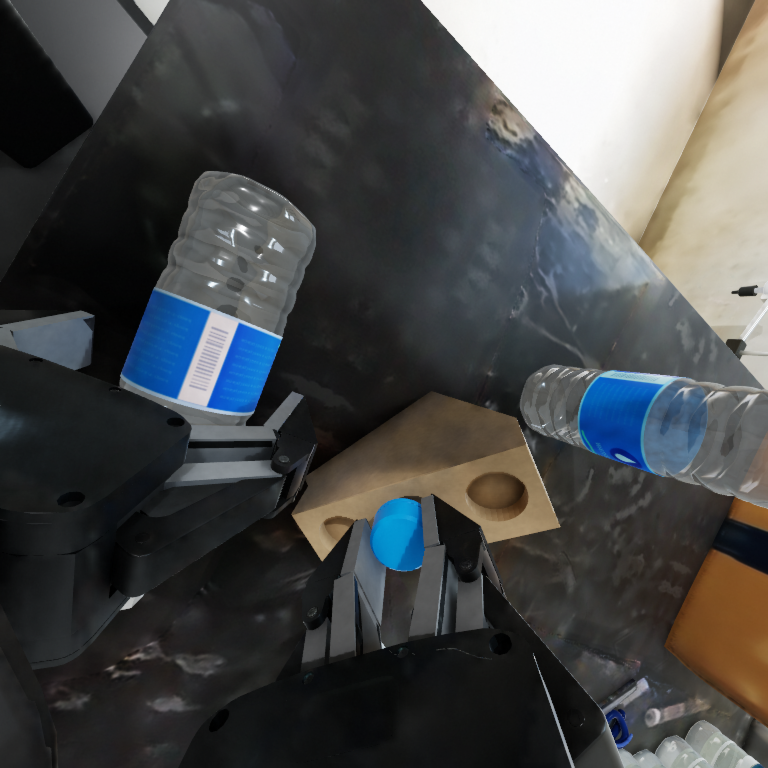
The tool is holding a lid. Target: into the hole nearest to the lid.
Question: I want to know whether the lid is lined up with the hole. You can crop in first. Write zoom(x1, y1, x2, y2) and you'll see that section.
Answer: zoom(350, 440, 480, 570)
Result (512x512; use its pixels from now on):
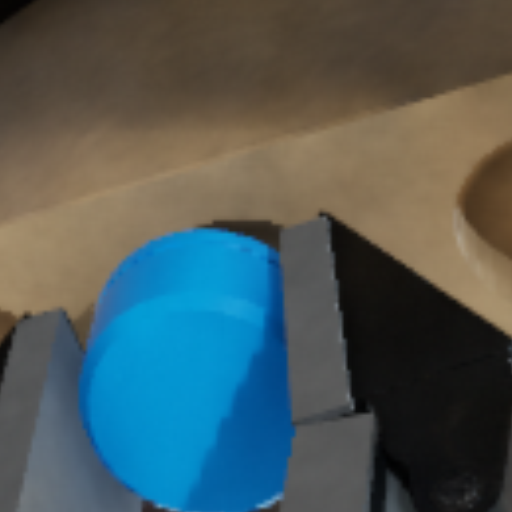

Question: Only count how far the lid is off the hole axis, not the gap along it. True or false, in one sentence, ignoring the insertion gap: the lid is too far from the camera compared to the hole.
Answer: False, it is not too far from the camera.

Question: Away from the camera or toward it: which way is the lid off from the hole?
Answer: toward
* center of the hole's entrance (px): (253, 310)
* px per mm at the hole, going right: 7.3
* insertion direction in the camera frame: [0.18, -0.36, 0.92]

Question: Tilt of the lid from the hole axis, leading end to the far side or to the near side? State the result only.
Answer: far side

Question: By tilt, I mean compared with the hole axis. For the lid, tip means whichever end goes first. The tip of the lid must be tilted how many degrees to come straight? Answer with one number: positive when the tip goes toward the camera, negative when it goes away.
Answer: +10°
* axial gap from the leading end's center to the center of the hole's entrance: 14 mm
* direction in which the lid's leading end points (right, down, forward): [0.12, -0.19, 0.97]
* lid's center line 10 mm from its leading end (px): (205, 384)
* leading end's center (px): (210, 335)

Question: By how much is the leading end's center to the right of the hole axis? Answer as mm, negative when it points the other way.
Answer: -5

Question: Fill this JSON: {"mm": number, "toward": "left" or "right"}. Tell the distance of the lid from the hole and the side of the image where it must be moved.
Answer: {"mm": 5, "toward": "right"}
